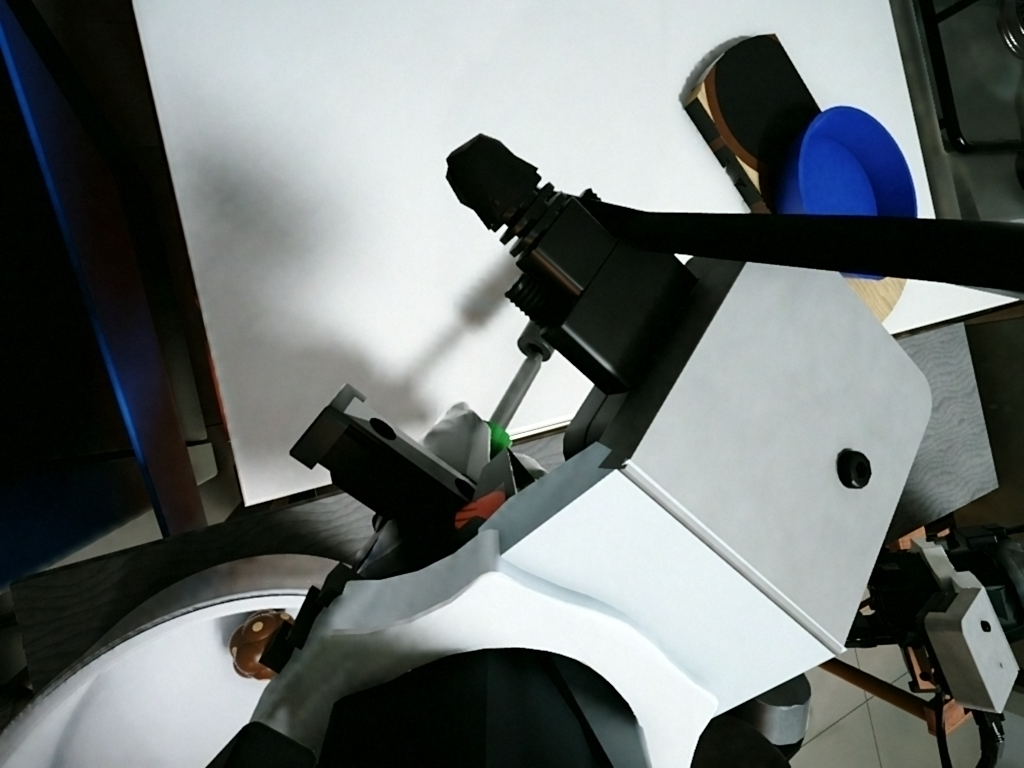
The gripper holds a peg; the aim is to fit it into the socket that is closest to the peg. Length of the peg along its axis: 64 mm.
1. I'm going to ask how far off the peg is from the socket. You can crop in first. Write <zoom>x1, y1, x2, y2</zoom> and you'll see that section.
<zoom>480, 320, 580, 420</zoom>
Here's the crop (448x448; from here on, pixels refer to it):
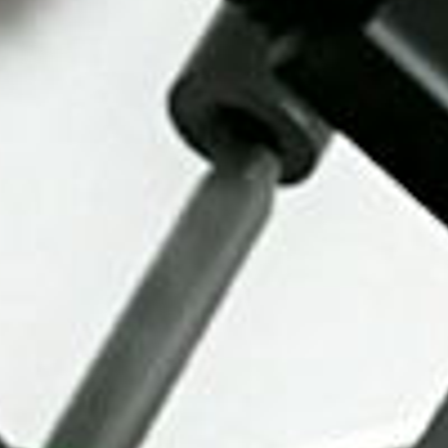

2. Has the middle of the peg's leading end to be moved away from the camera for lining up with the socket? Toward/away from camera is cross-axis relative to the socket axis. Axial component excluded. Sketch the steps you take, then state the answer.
Leading end at (260, 153), socket at (239, 134)
Gap along the axis ≈ 1.8 mm
Pushed straight in, it lands at (268, 138)
Its miss has a component of 10.4 px towards the camera
Scale that way ≈ 5.85 px/mm
Offset = 10.4 / 5.85 = 1.8 mm
Answer: Yes

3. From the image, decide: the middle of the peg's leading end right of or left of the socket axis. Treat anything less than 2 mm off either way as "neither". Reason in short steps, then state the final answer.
Leading end at (260, 153), socket at (239, 134)
Gap along the axis ≈ 1.8 mm
Pushed straight in, it lands at (268, 138)
Its miss has a component of 27.3 px right
Scale that way ≈ 11.0 px/mm
Offset = 27.3 / 11.0 = 2.5 mm
Answer: Right
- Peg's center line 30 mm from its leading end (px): (107, 418)
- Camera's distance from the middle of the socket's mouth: 20.9 cm
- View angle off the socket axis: 58°
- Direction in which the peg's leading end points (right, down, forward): [0.45, -0.77, 0.45]
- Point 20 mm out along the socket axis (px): (142, 303)
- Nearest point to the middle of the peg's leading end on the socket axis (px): (231, 149)
